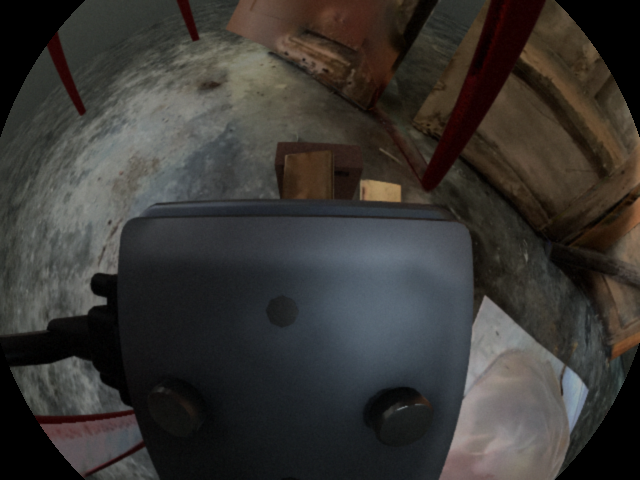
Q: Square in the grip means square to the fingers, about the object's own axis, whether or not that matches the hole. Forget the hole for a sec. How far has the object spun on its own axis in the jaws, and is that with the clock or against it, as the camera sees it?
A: 13 degrees against the clock

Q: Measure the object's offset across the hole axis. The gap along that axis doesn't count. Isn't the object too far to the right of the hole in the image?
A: No

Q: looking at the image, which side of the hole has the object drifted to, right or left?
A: left

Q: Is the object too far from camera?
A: No

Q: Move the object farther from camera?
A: Yes

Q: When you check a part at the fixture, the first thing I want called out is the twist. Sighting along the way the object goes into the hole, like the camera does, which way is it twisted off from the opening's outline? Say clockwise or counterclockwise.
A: counterclockwise

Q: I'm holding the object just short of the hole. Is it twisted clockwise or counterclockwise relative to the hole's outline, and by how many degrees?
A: Counterclockwise, 14 degrees.

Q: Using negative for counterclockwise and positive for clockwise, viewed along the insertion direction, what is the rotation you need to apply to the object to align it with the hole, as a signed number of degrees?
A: +14°
